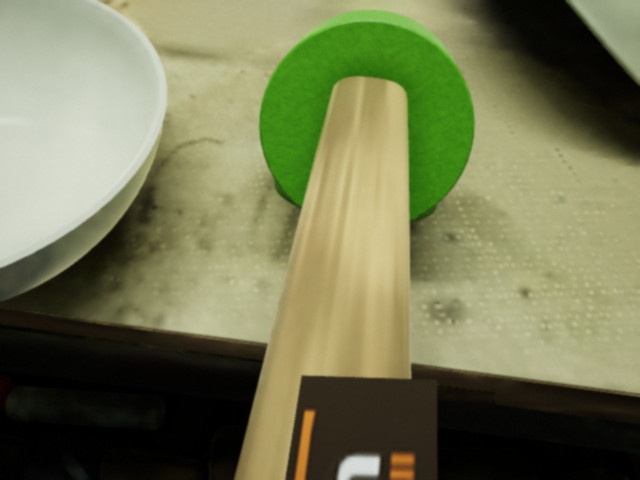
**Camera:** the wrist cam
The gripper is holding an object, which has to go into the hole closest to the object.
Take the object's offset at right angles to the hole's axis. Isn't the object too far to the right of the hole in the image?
Yes

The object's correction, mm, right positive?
-0.8 mm

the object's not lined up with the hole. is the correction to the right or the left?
to the left

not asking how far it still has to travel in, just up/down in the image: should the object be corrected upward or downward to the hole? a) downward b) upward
a

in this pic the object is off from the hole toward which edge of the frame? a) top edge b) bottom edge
a

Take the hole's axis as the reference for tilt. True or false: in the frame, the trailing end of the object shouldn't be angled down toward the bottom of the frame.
True
